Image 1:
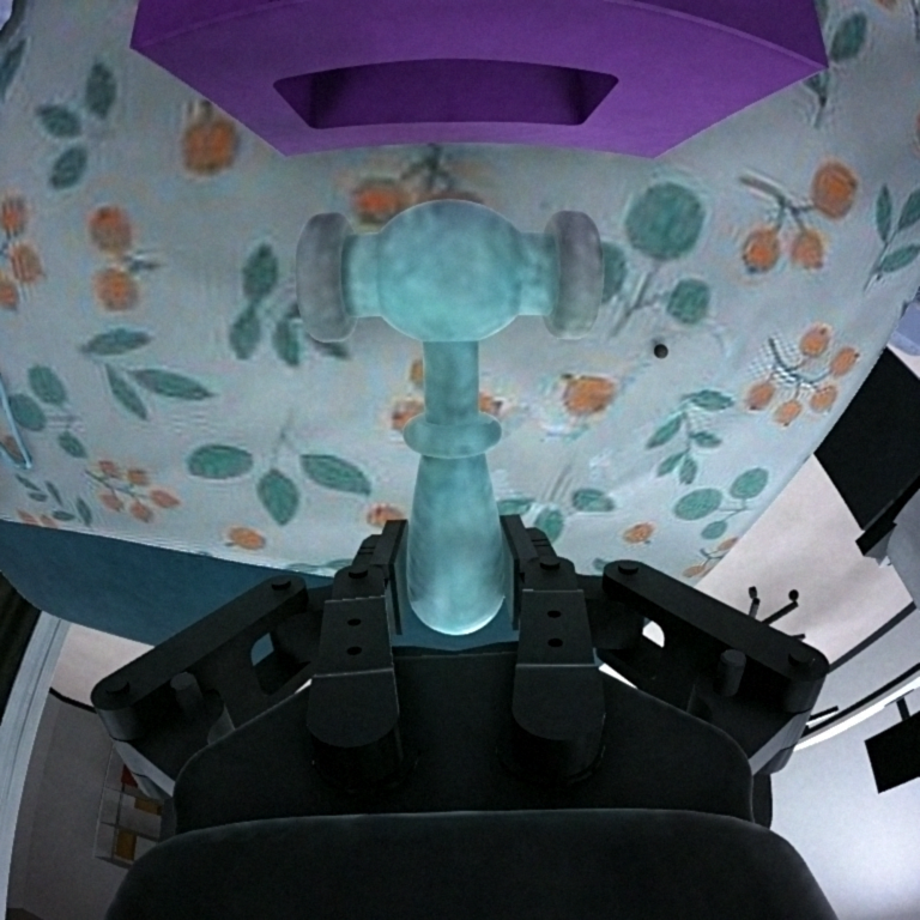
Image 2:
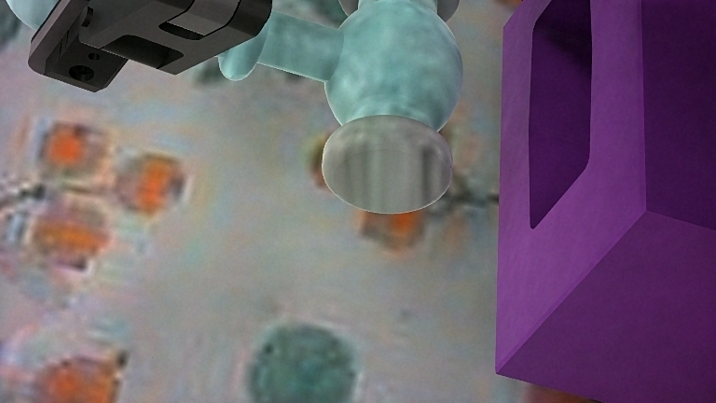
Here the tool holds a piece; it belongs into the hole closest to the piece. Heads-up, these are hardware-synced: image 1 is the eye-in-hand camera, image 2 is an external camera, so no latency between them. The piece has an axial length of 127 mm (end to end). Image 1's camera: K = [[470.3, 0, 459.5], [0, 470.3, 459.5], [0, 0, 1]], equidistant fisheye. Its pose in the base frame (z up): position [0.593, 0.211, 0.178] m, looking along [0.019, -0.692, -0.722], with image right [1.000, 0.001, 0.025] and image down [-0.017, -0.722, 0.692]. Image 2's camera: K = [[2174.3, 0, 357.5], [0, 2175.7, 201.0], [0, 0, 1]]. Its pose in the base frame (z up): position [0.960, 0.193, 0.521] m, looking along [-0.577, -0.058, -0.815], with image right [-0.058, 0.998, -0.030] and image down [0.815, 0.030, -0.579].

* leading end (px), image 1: (448,201)
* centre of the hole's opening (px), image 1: (445,95)
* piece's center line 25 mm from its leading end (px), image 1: (449,296)
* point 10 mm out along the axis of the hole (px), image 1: (446,132)
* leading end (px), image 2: (456,93)
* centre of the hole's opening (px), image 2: (559,90)
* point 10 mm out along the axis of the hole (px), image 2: (526,80)
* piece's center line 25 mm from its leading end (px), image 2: (371,68)
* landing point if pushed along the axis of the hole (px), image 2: (538,118)
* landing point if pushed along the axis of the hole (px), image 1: (447,114)
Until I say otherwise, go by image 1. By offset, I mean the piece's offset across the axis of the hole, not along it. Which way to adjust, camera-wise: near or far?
Near.
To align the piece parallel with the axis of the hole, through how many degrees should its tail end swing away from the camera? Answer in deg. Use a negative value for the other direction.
0
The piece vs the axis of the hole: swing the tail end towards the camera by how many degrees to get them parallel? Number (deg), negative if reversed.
0
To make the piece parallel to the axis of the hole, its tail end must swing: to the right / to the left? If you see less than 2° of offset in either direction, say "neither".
neither
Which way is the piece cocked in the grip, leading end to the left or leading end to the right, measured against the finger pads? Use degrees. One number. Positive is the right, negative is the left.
+2
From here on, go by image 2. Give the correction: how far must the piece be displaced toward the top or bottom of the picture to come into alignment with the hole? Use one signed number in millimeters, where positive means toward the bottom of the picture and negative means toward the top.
-8.8 mm
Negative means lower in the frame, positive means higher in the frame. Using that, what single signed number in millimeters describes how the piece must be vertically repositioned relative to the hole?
+8.8 mm
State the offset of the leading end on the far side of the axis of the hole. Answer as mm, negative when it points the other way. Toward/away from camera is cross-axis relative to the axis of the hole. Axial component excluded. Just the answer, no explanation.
+9.6
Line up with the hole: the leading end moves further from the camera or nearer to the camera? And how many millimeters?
9.6 mm nearer
